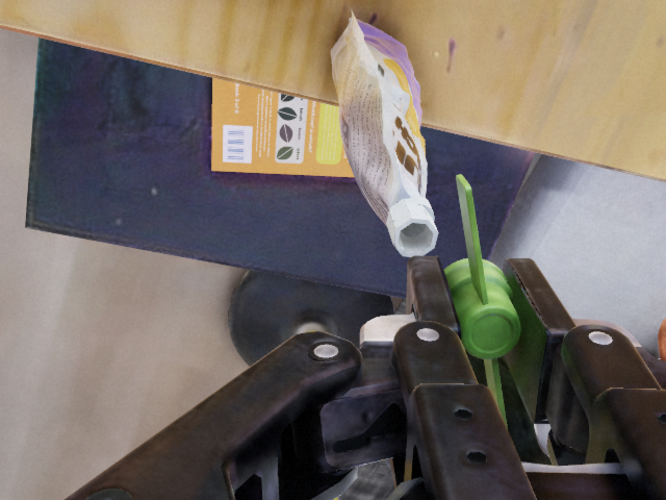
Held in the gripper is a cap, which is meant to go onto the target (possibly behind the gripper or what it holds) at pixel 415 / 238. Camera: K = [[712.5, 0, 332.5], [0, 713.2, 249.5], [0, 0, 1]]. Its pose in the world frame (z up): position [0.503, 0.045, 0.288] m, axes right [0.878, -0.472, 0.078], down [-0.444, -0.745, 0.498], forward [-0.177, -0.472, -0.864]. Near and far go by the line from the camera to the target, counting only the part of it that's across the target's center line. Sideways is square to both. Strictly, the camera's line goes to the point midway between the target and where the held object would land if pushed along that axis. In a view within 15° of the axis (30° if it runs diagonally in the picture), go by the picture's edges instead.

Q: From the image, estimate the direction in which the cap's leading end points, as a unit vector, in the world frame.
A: [-0.06, -0.11, -0.99]
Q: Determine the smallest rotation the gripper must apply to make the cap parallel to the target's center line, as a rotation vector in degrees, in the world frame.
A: [6, -3, 0]
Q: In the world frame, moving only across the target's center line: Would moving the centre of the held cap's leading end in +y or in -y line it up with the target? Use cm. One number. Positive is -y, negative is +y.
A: -0.30
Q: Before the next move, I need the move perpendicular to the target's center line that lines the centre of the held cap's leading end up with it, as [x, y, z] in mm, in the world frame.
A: [-7.0, 3.0, 0.0]
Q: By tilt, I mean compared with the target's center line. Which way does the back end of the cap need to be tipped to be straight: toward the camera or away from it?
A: The back end needs to be tipped away from the camera.
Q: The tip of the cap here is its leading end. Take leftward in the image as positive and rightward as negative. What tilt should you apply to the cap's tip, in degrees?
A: -3°
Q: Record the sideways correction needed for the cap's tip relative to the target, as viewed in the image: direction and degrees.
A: Right, 3°
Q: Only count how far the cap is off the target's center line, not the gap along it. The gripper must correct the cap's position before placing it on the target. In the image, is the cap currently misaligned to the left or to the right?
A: To the right
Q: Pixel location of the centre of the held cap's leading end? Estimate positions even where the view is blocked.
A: (468,292)
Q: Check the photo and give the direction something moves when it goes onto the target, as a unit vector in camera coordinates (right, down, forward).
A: [-0.08, -0.50, 0.86]
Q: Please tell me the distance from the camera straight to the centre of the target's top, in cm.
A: 19.3 cm
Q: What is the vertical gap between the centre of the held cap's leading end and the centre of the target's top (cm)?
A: 2.81
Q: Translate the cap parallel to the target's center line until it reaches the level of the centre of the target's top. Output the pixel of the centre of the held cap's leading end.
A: (443,235)
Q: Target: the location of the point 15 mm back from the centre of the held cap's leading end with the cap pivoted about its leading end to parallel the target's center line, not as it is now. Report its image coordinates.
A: (485,330)
